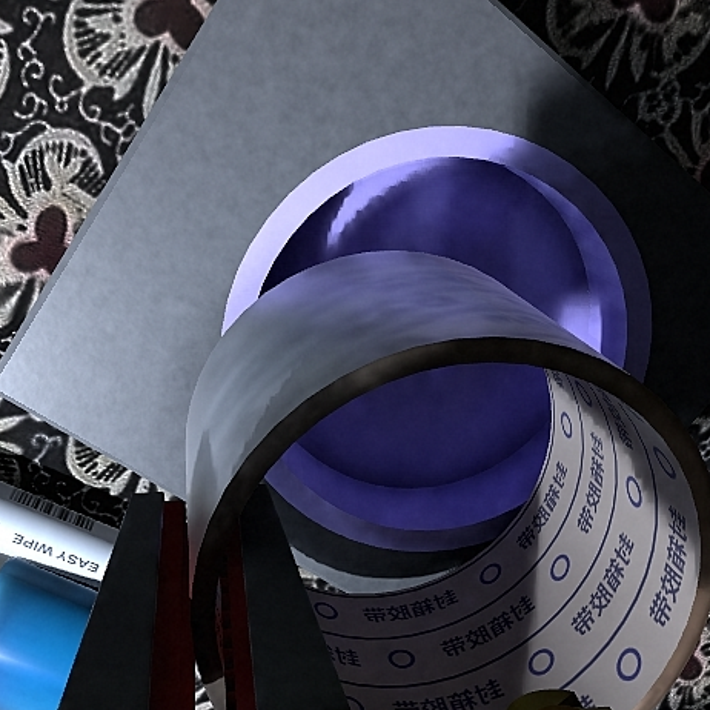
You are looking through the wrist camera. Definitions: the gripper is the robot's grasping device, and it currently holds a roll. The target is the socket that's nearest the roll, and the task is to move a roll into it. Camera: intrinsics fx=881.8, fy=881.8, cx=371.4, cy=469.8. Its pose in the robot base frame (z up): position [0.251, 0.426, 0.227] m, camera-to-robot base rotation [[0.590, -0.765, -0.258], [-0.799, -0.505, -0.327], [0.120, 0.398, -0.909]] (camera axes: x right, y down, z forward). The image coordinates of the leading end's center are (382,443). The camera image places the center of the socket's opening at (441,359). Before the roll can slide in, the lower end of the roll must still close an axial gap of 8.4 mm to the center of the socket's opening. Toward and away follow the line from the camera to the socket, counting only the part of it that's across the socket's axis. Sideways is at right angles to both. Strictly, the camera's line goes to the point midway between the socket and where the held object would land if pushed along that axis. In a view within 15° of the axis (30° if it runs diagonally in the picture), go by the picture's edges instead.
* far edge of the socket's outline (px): (512,510)
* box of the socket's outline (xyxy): [247, 156, 626, 530]
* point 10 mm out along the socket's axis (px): (451,374)
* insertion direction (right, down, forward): [-0.12, -0.40, 0.91]
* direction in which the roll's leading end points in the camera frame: [-0.19, -0.41, 0.89]
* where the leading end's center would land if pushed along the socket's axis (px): (377,428)
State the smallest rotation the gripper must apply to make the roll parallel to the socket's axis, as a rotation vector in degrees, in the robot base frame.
[-4, -1, 0]
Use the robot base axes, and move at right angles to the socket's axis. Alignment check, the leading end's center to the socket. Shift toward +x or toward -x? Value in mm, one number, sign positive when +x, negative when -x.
20
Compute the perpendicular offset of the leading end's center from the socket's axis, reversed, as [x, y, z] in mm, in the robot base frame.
[19.9, -2.1, 0.0]
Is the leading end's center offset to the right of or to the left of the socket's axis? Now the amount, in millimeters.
left, 19 mm
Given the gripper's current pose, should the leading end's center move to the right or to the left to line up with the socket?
right
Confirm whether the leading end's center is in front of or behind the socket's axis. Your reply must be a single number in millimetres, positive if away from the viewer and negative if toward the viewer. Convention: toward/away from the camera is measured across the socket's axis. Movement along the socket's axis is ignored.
7
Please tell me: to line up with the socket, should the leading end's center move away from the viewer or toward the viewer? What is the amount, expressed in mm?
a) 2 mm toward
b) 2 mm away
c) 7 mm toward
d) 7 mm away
c
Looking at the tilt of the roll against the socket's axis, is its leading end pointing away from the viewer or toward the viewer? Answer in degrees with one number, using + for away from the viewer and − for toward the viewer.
-3
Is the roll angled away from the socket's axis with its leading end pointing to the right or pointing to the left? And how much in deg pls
left, 3 degrees
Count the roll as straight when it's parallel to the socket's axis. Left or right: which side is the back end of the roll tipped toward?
Right
